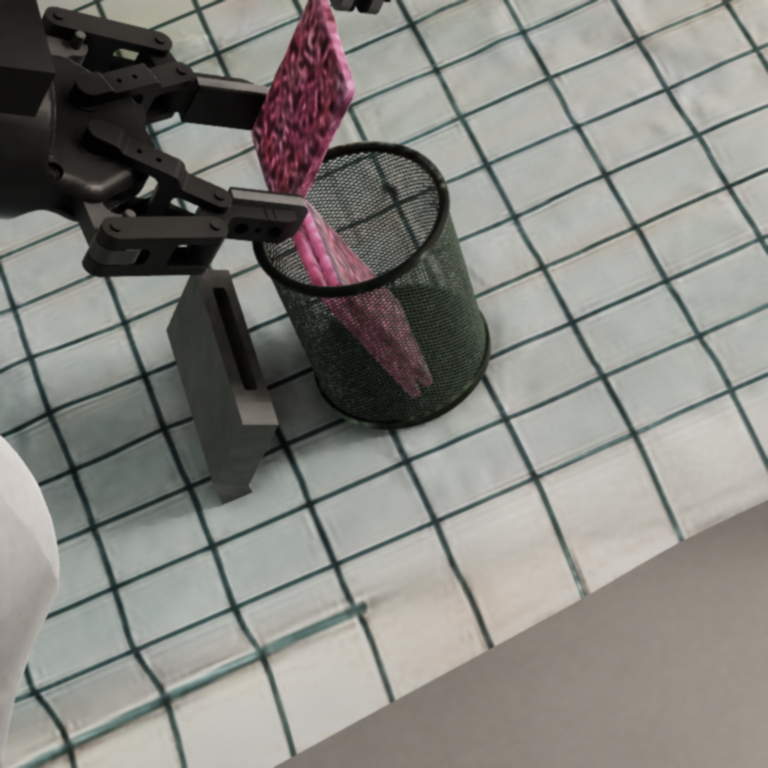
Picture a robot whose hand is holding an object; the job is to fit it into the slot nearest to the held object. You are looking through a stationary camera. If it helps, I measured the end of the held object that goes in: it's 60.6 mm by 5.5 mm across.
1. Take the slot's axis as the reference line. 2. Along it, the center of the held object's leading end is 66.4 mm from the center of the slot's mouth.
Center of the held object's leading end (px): (269, 183)
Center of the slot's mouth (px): (234, 338)
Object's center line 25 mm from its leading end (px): (286, 144)
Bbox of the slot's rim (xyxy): [211, 287, 258, 390]
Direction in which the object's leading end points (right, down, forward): [-0.33, 0.64, 0.69]
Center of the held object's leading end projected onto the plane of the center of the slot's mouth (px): (224, 283)

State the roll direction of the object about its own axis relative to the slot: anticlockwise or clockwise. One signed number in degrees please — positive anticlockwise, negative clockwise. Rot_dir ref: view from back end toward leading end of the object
-1

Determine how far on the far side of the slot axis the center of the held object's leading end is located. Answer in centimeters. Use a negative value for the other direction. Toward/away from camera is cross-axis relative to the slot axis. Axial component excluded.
3.04

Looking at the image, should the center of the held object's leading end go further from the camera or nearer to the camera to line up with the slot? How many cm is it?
3.04 cm nearer

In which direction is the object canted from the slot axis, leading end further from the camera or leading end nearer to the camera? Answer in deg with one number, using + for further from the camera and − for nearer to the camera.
1
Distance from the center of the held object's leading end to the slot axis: 3.37 cm
